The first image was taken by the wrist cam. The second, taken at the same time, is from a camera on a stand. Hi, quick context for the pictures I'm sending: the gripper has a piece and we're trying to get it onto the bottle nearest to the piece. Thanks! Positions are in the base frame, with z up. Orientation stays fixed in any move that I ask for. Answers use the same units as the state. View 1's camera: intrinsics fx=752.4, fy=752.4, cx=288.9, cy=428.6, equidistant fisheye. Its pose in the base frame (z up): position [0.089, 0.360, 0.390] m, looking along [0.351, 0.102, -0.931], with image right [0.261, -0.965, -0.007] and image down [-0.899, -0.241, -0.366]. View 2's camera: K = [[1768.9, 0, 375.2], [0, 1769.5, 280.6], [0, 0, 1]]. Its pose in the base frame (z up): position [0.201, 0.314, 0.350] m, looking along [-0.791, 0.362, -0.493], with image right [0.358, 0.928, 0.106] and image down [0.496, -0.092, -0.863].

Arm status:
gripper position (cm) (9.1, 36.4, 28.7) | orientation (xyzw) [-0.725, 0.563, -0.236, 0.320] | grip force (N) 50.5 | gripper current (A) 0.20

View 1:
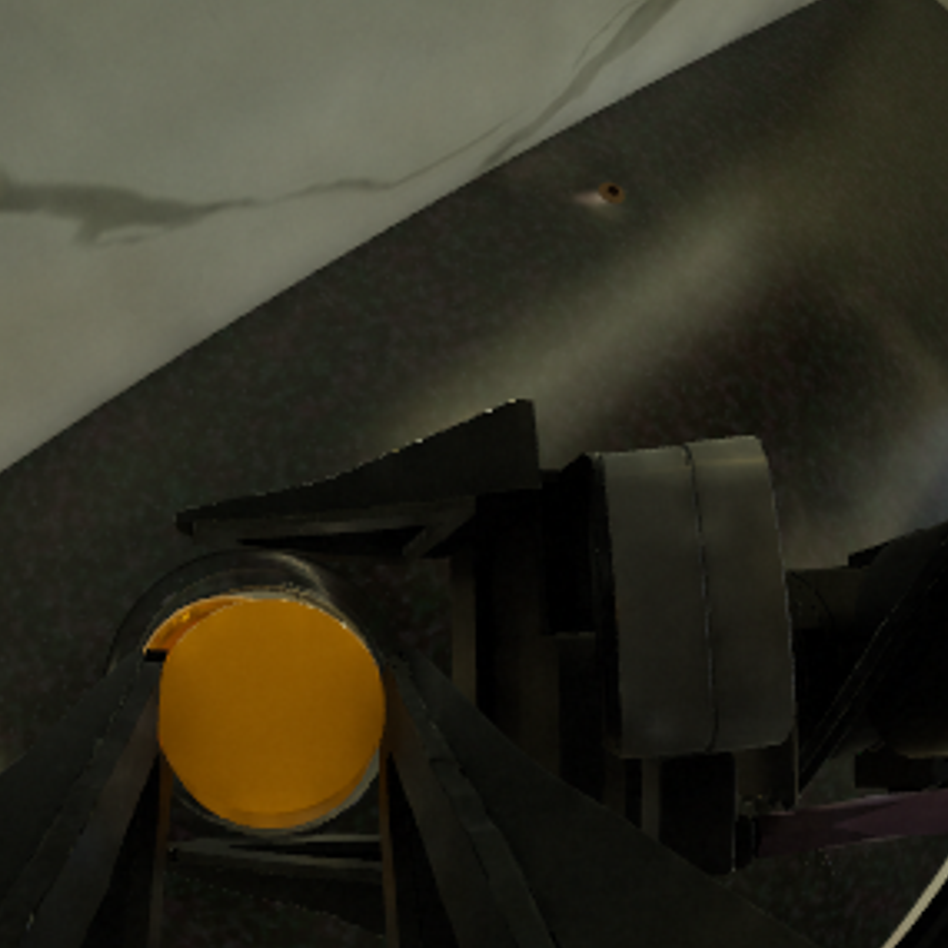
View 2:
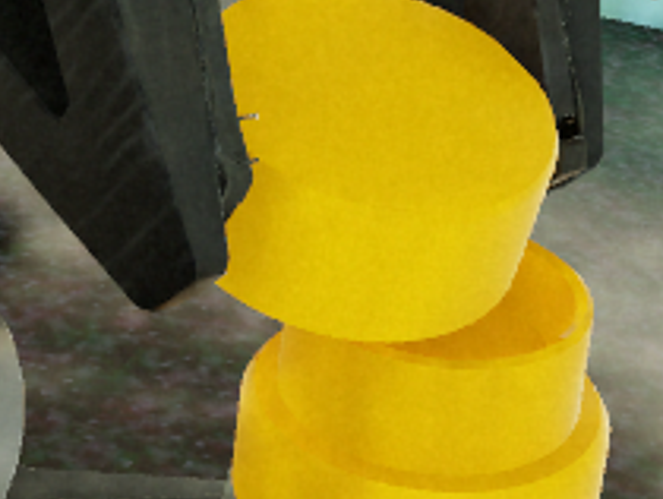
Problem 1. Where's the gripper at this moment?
(9.1, 36.4, 28.7)
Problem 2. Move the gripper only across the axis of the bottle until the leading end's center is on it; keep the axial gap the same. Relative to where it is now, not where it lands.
(0.3, 0.8, 0.0)
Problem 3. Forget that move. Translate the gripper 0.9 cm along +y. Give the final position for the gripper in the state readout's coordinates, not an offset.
(9.1, 37.3, 28.7)
